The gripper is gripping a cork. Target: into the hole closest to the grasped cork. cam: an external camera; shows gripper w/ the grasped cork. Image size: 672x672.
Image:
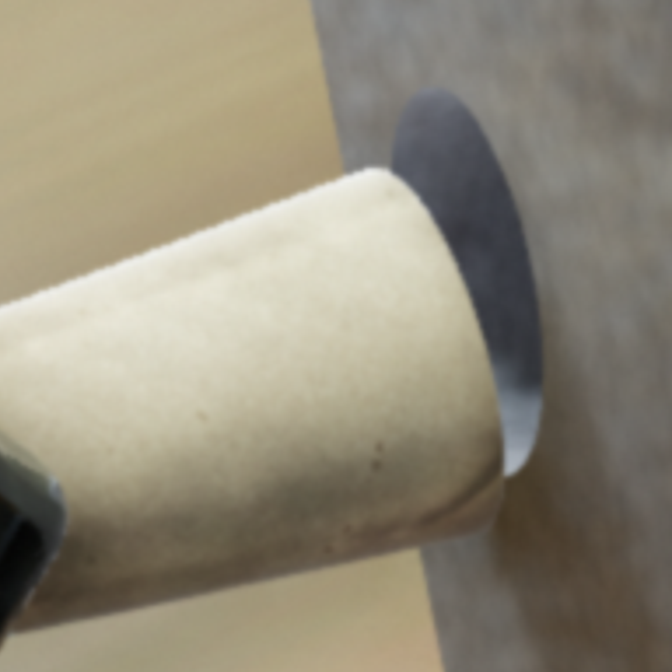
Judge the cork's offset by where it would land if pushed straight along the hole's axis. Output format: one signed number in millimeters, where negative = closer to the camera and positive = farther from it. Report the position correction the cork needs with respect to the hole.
1.9
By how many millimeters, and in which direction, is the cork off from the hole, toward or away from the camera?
1.9 mm toward the camera
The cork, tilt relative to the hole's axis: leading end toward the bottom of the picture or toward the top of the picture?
up
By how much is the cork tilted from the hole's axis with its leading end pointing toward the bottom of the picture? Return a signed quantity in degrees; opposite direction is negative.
-5
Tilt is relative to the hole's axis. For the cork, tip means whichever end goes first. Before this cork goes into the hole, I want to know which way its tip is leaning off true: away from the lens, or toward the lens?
Toward the lens
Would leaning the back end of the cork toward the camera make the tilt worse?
No
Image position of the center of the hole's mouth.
(464, 281)
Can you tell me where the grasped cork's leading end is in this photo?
(428, 349)
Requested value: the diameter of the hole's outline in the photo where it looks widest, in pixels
395 px
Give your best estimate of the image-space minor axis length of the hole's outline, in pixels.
134 px
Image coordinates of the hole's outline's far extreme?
(400, 295)
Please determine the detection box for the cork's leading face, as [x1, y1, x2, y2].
[352, 166, 507, 533]
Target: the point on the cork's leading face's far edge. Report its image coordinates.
(373, 359)
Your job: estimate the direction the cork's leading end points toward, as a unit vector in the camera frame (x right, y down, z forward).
[0.94, -0.27, 0.20]
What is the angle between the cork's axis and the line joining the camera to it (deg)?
73 degrees
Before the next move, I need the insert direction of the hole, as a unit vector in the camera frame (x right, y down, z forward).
[0.96, -0.18, 0.23]
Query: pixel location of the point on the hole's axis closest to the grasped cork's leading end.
(404, 293)
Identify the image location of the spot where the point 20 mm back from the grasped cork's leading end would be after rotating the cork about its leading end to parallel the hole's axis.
(86, 418)
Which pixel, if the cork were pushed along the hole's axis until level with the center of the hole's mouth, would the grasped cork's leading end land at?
(487, 337)
